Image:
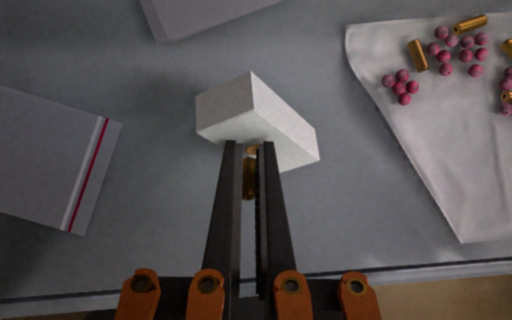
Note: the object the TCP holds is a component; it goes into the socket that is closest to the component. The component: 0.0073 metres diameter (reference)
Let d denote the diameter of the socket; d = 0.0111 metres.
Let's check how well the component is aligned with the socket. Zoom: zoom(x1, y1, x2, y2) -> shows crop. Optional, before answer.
zoom(200, 100, 300, 200)
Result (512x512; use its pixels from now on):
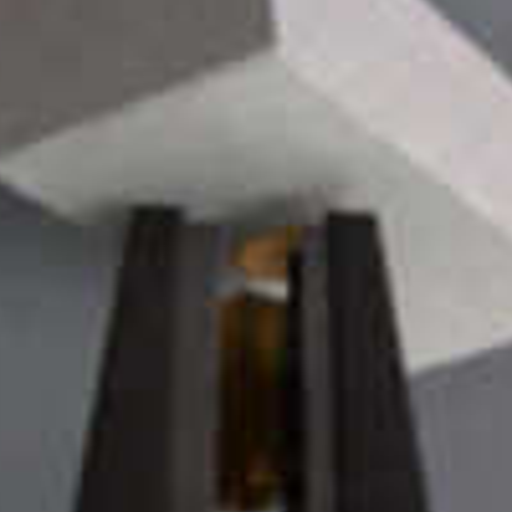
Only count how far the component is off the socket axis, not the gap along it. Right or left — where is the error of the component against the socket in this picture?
Left
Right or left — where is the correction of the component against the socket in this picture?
Right
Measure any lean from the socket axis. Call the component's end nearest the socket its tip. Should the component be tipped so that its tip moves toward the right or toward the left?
Its tip should move toward the left.
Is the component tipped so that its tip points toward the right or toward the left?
Its tip points toward the right.
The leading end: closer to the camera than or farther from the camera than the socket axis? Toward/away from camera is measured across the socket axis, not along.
Farther
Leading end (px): (253, 306)
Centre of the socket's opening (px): (300, 254)
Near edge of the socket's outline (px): (298, 226)
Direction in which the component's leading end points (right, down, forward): [0.05, -0.89, 0.44]
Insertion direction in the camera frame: [-0.08, -0.91, 0.41]
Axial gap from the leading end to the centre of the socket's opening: 4 mm
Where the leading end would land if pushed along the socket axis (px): (250, 271)
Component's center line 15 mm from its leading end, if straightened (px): (266, 458)
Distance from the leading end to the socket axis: 5 mm
